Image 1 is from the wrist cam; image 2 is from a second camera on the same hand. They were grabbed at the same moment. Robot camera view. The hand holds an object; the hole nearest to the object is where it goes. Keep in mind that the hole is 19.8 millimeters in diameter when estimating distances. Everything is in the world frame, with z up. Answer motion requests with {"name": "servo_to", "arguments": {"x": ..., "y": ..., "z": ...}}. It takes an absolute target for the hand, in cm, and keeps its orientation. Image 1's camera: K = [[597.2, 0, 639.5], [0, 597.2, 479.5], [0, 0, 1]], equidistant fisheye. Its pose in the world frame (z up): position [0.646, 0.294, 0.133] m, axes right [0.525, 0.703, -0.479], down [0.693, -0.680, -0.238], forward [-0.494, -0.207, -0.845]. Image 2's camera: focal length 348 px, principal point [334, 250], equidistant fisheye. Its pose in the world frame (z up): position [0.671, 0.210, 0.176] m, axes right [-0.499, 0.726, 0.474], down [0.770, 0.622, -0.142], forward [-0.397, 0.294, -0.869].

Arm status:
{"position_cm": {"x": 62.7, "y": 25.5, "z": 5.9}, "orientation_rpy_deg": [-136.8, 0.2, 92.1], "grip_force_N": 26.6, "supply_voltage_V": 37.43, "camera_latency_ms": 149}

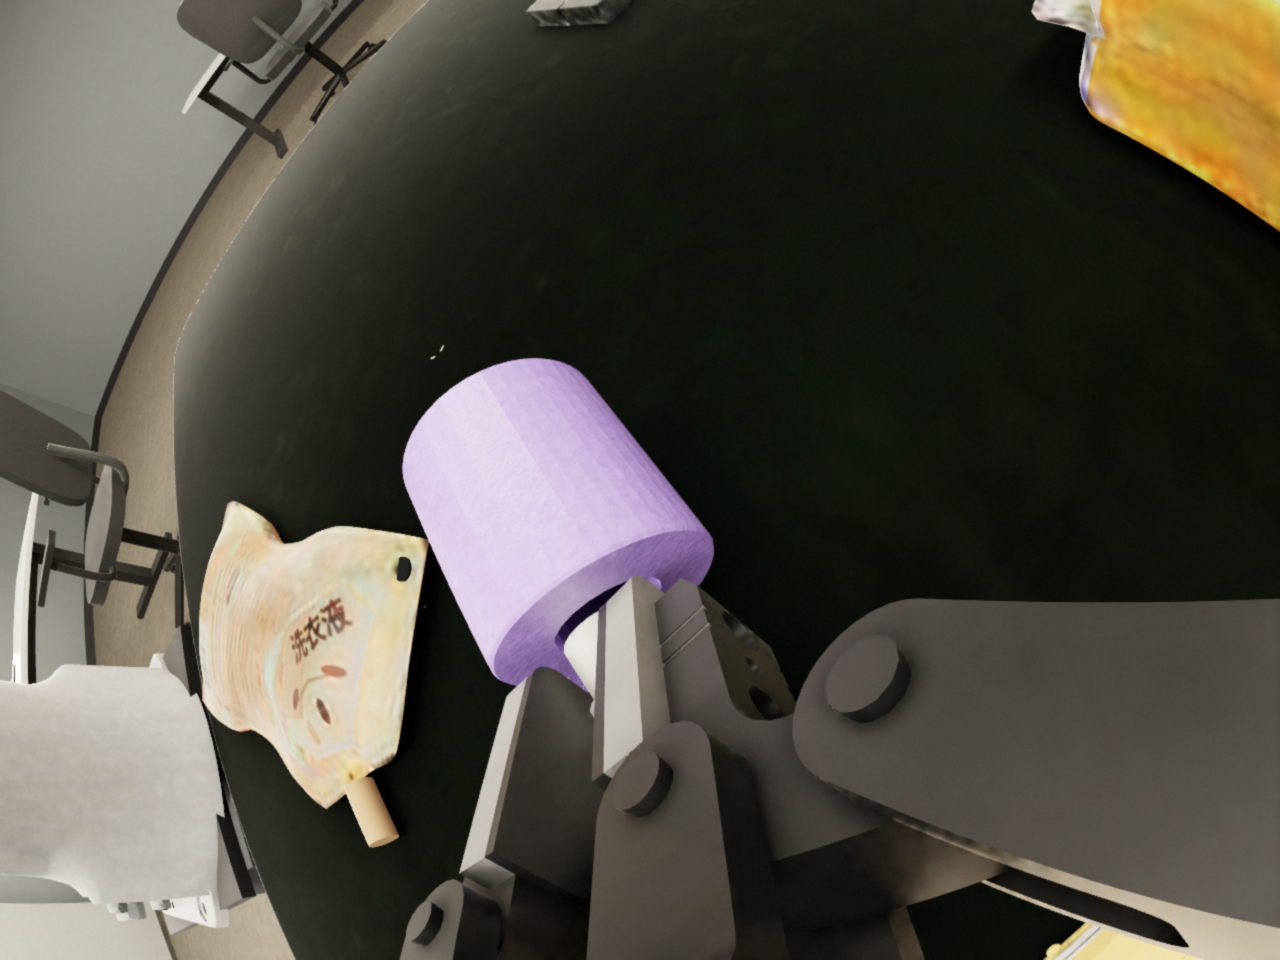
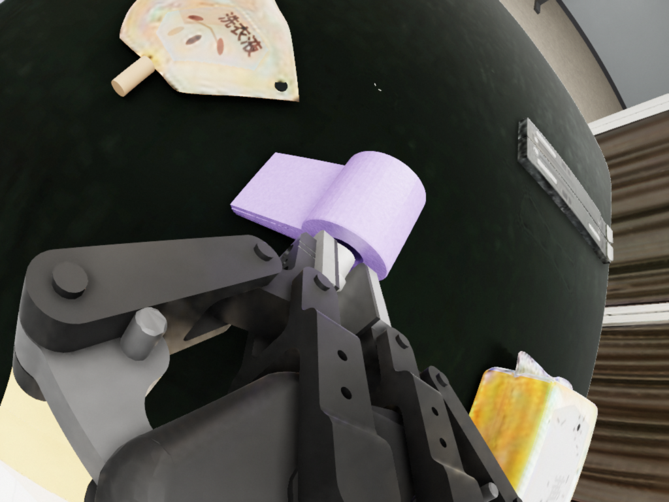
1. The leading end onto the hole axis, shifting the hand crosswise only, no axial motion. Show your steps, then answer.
Now at {"x": 62.7, "y": 25.5, "z": 5.9}
Move by {"x": 0.0, "y": 0.2, "z": -0.1}
x: 62.7 + 0.0 = 62.7
y: 25.5 + 0.2 = 25.7
z: 5.9 - 0.1 = 5.8
=> {"name": "servo_to", "arguments": {"x": 62.7, "y": 25.7, "z": 5.8}}
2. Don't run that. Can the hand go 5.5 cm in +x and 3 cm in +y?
{"name": "servo_to", "arguments": {"x": 68.2, "y": 28.5, "z": 5.9}}
